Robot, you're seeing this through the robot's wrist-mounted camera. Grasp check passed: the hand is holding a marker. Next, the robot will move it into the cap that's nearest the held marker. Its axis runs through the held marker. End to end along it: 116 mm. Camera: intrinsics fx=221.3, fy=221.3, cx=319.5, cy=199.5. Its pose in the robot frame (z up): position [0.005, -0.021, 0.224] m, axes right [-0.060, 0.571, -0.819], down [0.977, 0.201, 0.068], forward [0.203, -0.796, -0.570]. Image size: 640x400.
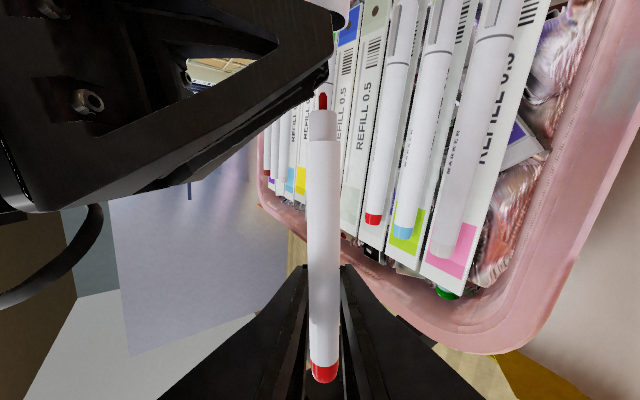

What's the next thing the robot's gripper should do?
Swing the marker's tail end 5° to the left and 3° further from the camera, pivoting on its leading end. Move the marker 6.1 mm nearer to the camera. Then slide it straight in.
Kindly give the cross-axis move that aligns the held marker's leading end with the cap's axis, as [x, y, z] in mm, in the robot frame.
[-0.1, 4.9, 3.6]
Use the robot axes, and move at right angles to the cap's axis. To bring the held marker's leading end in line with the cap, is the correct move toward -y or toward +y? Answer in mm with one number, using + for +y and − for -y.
4.9
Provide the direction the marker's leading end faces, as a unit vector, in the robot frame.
[-1.00, -0.09, 0.02]
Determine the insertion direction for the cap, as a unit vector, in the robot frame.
[-1.00, 0.00, -0.02]
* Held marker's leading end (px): [322, 92]
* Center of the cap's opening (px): [327, 21]
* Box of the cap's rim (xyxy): [309, 9, 345, 31]
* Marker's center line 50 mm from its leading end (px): [323, 225]
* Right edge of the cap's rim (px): [345, 23]
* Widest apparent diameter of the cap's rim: 36 px
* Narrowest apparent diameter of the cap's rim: 22 px
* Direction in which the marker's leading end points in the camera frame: [-0.01, -0.99, -0.15]
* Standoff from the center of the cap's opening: 19.4 mm
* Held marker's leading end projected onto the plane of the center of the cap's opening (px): [327, 32]
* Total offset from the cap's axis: 6.1 mm
